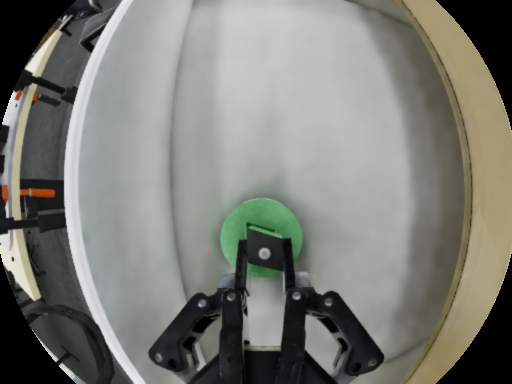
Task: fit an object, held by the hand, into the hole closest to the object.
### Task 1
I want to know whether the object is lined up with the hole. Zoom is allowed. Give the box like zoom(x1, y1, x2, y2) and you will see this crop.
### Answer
zoom(210, 210, 310, 310)
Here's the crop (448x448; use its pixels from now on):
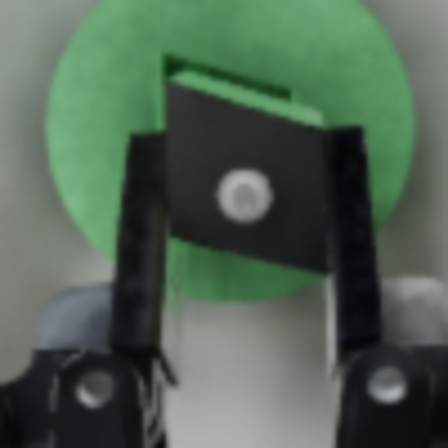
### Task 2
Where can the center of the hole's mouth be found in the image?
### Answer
x=230, y=138
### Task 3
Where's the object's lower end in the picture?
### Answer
x=255, y=154
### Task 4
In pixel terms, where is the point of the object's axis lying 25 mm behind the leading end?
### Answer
x=248, y=181
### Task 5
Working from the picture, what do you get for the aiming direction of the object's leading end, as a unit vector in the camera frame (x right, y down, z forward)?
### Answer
[0.10, 0.12, 0.99]
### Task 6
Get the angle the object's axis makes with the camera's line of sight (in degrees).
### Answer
10°
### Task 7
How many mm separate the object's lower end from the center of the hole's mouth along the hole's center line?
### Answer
Can't tell exactly at this size: about 2 to 19 mm. A closer look would help.
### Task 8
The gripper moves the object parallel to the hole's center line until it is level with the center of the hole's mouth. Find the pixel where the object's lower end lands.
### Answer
x=253, y=140
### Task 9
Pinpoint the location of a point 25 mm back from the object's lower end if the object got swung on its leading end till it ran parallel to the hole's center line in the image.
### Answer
x=260, y=202
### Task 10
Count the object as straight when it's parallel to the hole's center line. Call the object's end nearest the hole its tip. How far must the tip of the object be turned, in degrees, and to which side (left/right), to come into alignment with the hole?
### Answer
4 degrees, left
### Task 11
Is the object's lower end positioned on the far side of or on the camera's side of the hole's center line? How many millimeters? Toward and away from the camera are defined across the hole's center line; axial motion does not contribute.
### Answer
Far side, 0.6 mm
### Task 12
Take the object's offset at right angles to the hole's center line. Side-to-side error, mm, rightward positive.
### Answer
4.4 mm
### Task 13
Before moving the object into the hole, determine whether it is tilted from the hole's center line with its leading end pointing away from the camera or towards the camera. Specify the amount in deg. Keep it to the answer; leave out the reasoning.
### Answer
Away, 8°
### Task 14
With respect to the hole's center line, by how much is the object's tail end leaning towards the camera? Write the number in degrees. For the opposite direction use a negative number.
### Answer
8
